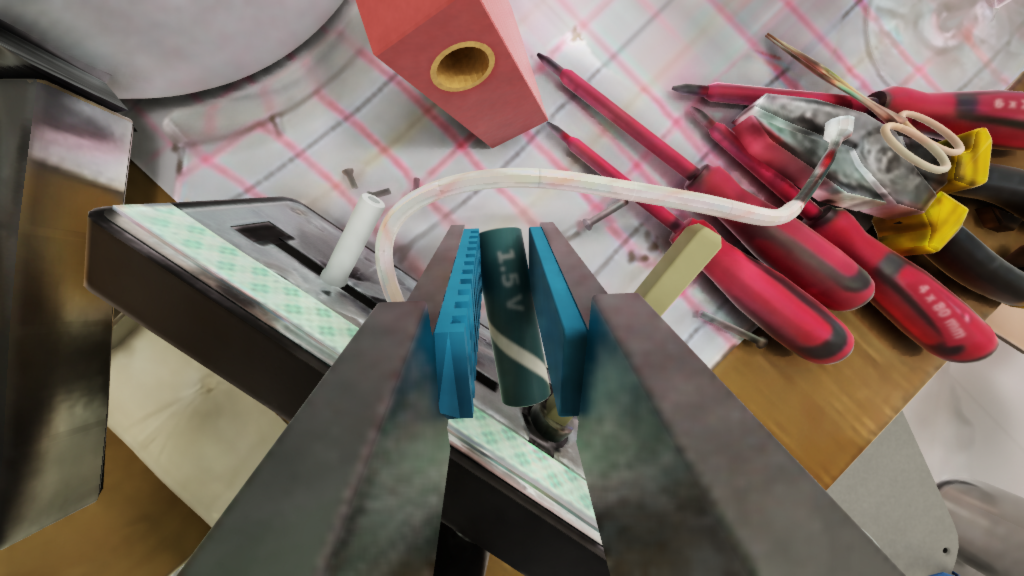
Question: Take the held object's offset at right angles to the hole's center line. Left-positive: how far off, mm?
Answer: 5.1 mm

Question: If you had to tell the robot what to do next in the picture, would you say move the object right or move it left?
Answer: I'd say move it right.

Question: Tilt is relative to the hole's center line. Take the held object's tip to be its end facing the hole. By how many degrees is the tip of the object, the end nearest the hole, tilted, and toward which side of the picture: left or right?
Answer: 8° to the right

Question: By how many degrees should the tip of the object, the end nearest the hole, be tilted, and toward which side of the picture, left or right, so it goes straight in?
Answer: 8° to the left

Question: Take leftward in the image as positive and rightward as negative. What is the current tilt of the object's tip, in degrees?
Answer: -8°

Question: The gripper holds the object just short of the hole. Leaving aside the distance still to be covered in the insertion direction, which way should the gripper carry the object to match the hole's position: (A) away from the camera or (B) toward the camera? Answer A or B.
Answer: B
